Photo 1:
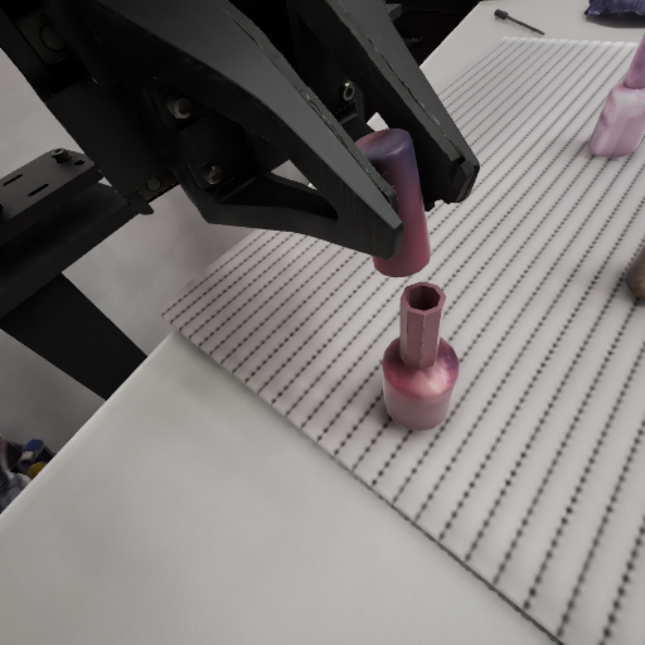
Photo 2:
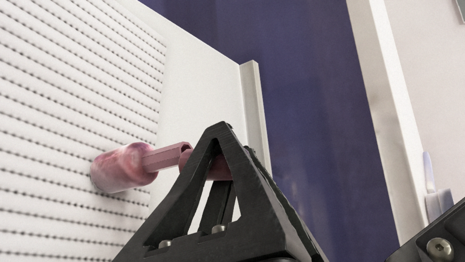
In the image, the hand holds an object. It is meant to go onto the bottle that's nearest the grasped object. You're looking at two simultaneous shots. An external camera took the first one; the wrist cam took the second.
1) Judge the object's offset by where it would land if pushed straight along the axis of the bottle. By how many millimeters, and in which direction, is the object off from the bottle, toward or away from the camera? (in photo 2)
8.6 mm toward the camera

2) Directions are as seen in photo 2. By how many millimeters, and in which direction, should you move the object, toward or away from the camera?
8.6 mm away from the camera

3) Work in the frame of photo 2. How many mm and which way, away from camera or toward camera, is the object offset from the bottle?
8.6 mm toward the camera.

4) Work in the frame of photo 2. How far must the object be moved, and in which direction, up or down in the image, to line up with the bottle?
6.7 mm up

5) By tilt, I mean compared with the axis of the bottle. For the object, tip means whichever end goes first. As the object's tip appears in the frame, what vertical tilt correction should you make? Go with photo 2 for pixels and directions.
Tip tilted down
